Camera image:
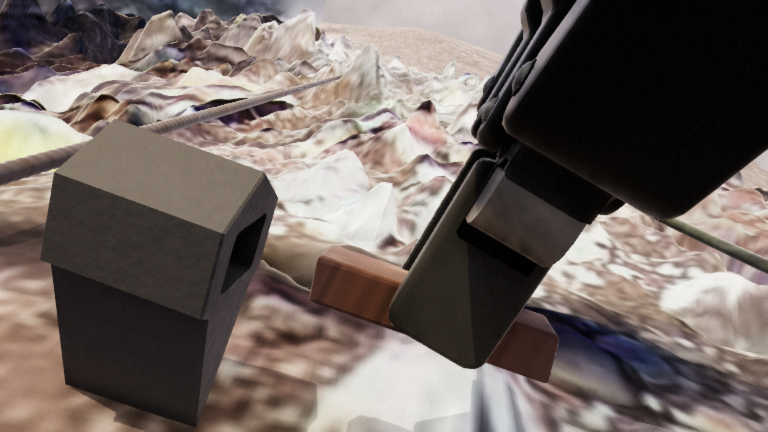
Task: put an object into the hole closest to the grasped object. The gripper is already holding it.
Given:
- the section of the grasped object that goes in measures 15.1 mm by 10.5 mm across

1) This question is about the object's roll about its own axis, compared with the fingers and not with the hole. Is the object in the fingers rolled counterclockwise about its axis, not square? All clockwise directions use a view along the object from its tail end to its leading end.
No
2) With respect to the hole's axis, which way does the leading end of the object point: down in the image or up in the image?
Down
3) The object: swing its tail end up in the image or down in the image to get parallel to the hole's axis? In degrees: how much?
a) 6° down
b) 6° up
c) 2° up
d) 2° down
d
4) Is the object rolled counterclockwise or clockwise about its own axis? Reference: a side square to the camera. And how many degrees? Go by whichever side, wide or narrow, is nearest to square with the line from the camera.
Counterclockwise, 16°
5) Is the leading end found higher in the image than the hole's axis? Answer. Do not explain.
Yes
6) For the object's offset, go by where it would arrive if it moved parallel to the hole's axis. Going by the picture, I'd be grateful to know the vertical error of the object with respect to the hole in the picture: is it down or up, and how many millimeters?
Up, 2 mm
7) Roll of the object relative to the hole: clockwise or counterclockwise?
Clockwise
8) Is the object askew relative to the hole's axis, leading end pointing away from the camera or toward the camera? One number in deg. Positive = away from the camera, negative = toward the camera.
4
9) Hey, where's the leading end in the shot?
x=317, y=269
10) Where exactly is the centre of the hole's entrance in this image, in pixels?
x=244, y=251
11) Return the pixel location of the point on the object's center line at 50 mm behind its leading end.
x=538, y=341
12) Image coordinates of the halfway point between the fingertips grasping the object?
x=430, y=322
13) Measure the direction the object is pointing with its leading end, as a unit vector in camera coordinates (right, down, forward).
[-0.95, -0.30, 0.10]
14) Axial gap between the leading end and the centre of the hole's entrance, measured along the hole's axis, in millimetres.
16 mm
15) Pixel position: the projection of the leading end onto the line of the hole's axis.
x=314, y=277
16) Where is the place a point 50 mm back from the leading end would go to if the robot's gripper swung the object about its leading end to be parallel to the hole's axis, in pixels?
x=532, y=347
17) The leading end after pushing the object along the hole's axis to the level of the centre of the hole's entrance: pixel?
x=248, y=244
